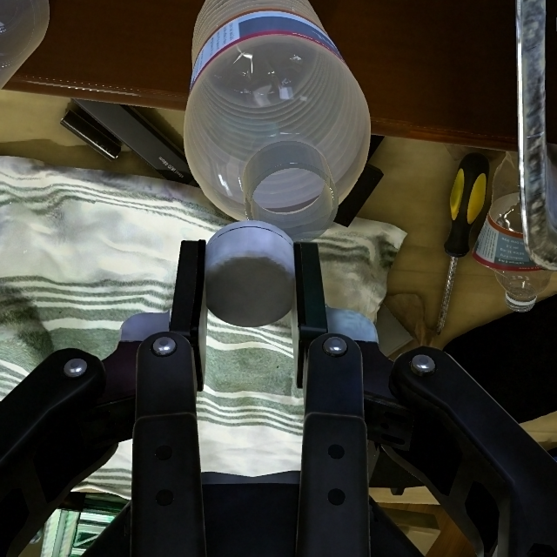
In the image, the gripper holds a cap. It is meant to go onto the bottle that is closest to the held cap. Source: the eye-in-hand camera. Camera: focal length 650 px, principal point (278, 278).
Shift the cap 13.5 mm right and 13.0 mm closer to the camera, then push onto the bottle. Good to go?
Not yet. Swing the cap's back end 4° right, pivoting on its leading end. Then make that move, and slide it straight on.
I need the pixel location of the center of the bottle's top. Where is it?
(292, 206)
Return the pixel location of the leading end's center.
(250, 259)
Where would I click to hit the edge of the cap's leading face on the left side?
(204, 264)
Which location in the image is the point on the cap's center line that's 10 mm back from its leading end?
(250, 280)
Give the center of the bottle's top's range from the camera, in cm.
18.0 cm
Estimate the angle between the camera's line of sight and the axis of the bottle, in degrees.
28
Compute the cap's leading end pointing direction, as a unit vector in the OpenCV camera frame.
[-0.02, -0.58, 0.81]
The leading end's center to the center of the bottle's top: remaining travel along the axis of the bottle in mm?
3.2 mm
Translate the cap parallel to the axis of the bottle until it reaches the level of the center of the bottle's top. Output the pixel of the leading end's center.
(250, 253)
